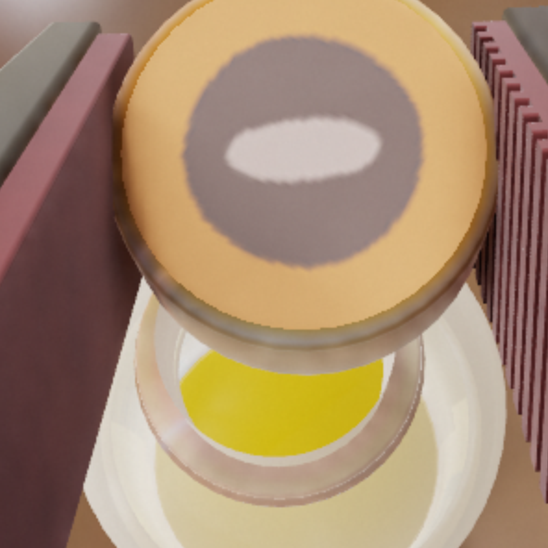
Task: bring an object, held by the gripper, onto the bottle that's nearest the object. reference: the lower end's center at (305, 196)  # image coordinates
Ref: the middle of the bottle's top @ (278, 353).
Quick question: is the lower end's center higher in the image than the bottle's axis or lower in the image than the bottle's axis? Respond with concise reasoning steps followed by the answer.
Lower end at (305, 196), bottle at (278, 353)
Gap along the axis ≈ 36.1 mm
Pushed straight on, it lands at (307, 283)
Its miss has a component of 70.0 px toward the top of the picture
Scale that way ≈ 8.45 px/mm
Offset = 70.0 / 8.45 = 8.3 mm
Answer: Higher

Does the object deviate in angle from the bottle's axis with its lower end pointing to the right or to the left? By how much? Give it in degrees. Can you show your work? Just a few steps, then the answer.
Lower end at (305, 196)
10 mm back along its center line: (304, 163)
If it were straight, that would be at (305, 161)
The difference has a component of 1.3 px to the left
At about 12.16 px/mm, that's 1.3 / 12.16 = 0.1 mm
Its tail end leans asin(0.1 / 10) = 1° that way, so its lower end points to the right
Answer: 1 degree right

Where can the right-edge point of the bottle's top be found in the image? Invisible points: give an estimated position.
(422, 353)

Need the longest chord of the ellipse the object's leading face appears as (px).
362

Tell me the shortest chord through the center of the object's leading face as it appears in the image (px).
349

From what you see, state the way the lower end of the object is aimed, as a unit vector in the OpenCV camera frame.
[0.03, 0.13, 0.99]

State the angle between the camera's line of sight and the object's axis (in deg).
16

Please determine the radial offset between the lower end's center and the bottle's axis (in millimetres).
8.9
